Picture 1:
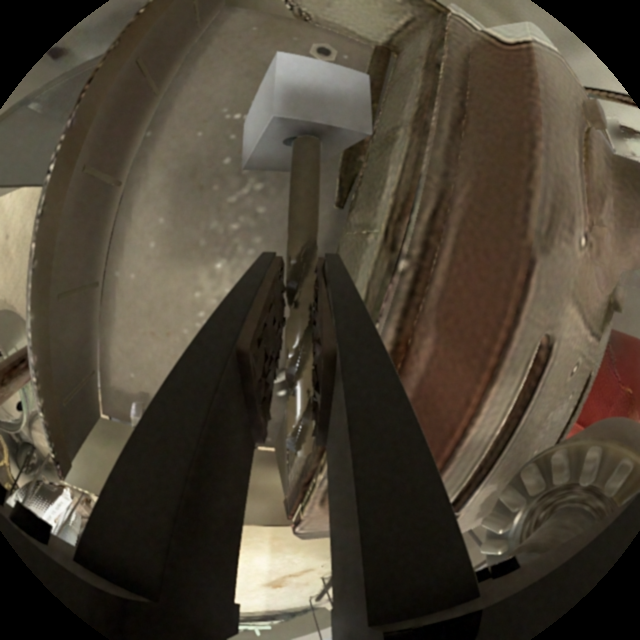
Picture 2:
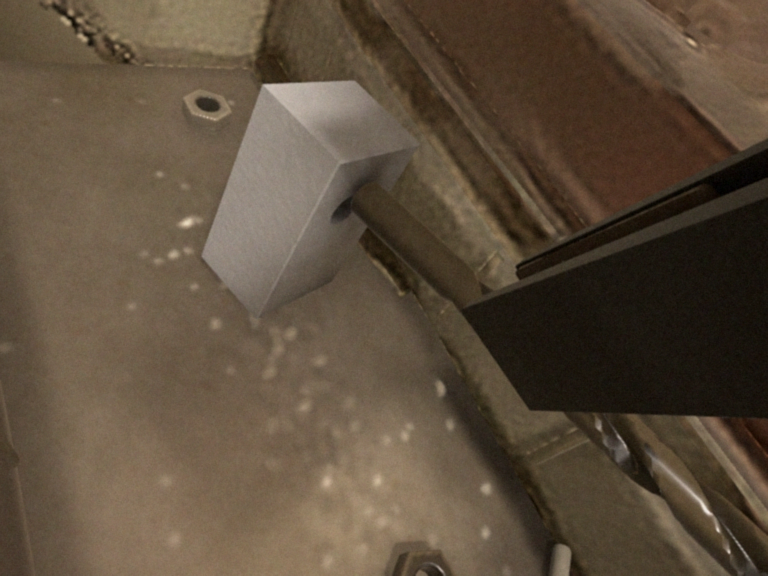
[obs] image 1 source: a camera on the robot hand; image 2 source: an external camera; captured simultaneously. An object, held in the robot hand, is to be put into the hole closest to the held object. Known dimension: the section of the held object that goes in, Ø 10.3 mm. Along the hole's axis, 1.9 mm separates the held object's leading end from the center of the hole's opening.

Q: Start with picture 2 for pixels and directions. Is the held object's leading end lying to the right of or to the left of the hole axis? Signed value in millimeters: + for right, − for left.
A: +6
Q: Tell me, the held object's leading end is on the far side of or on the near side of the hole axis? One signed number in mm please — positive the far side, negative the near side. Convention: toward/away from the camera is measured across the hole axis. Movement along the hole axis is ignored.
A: -3
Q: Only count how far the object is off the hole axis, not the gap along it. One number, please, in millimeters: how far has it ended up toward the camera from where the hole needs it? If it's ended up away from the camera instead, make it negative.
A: +3 mm
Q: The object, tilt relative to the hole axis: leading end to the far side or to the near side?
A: Far side
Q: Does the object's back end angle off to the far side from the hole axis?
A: No
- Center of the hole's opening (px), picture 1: [297, 142]
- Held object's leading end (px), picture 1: [307, 141]
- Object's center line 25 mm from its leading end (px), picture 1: [303, 204]
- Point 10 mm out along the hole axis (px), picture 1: [297, 165]
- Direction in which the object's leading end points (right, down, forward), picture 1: [0.03, -0.99, -0.15]
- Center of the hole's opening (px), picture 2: [345, 209]
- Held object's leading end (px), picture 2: [363, 196]
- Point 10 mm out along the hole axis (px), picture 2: [370, 235]
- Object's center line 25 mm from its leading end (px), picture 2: [429, 257]
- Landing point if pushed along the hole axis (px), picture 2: [358, 191]
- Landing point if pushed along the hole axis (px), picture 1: [307, 136]
